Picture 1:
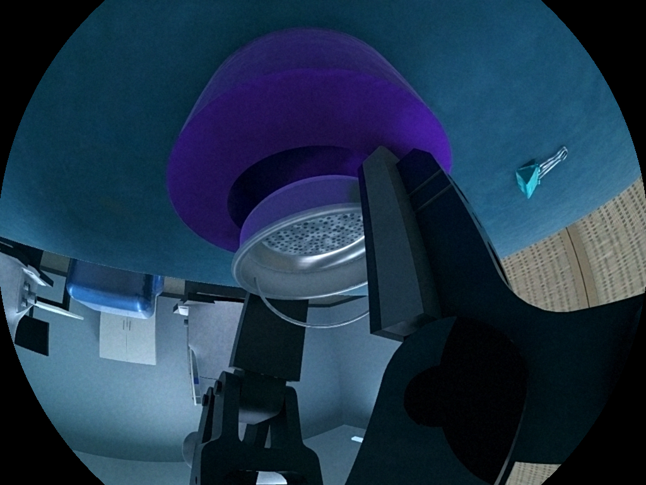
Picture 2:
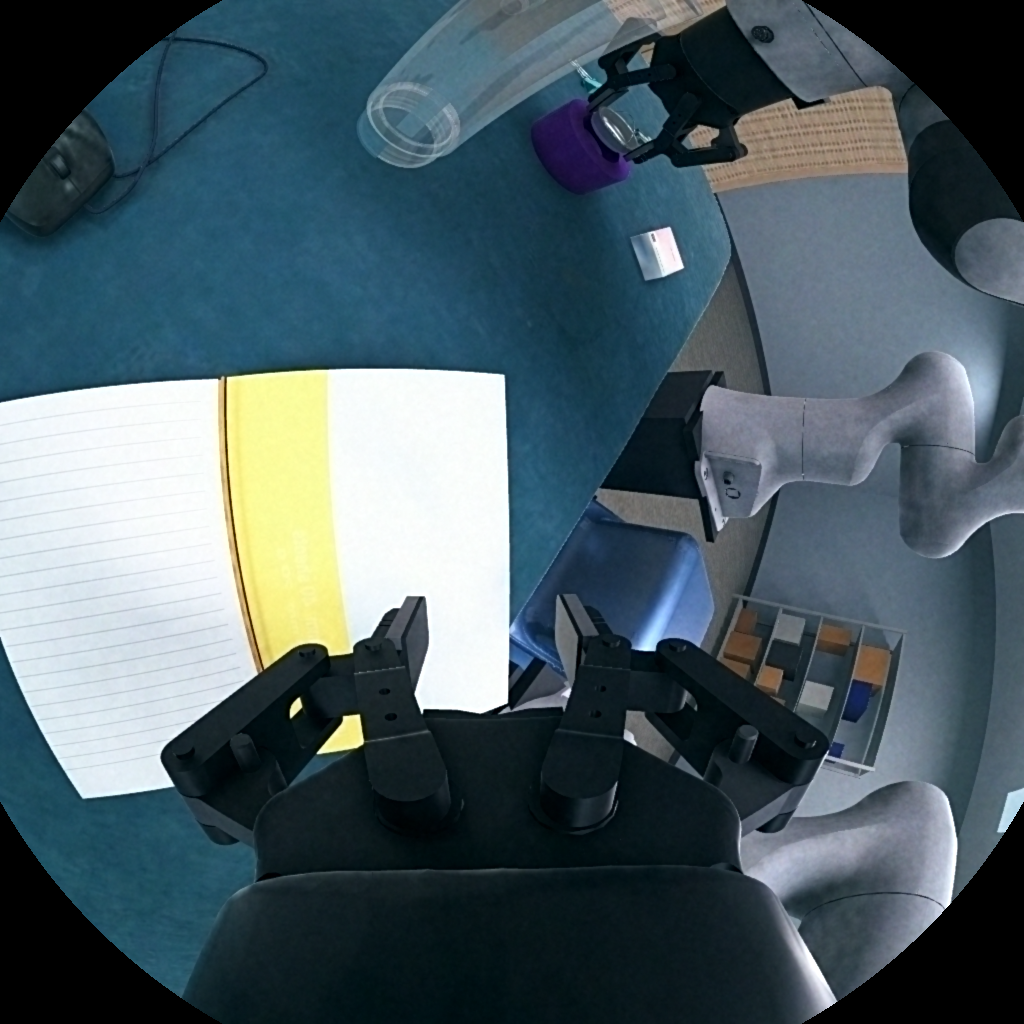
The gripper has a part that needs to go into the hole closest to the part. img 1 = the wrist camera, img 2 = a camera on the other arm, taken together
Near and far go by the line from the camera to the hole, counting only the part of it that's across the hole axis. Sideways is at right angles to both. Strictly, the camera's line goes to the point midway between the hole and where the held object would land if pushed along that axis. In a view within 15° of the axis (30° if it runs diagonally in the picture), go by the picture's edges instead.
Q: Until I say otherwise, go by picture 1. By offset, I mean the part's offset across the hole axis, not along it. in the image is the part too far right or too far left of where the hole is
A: too far right
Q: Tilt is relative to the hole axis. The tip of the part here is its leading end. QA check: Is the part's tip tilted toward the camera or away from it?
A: The tip is tilted 5° away from the camera.
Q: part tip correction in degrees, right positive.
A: 5
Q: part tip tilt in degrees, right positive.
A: -5
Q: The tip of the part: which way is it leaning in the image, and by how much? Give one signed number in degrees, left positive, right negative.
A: 5°
